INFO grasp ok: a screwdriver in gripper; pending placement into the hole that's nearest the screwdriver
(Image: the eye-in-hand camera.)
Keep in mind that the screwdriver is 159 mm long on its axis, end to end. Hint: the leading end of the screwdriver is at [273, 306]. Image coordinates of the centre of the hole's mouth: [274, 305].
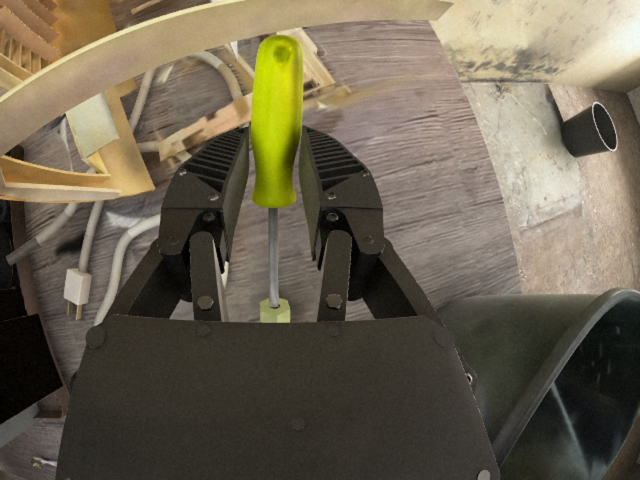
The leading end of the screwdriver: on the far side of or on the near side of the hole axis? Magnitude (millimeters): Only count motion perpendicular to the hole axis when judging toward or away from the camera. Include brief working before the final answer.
Leading end at [273, 306], hole at [274, 305]
Gap along the axis ≈ 1.5 mm
Pushed straight in, it lands at [274, 308]
Its miss has a component of 2.9 px to the near side
Scale that way ≈ 0.92 px/mm
Offset = 2.9 / 0.92 = 3.2 mm
So: Near side, 3.2 mm

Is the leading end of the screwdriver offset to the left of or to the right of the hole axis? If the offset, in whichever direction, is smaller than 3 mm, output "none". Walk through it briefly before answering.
Leading end at [273, 306], hole at [274, 305]
Gap along the axis ≈ 1.5 mm
Pushed straight in, it lands at [274, 308]
Its miss has a component of 0.7 px left
Scale that way ≈ 1.51 px/mm
Offset = 0.7 / 1.51 = 0.5 mm
So: none

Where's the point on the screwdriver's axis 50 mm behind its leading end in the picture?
[273, 236]

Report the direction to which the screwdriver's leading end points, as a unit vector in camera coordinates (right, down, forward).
[-0.07, 0.91, 0.41]

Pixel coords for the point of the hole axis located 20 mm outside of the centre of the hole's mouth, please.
[274, 280]
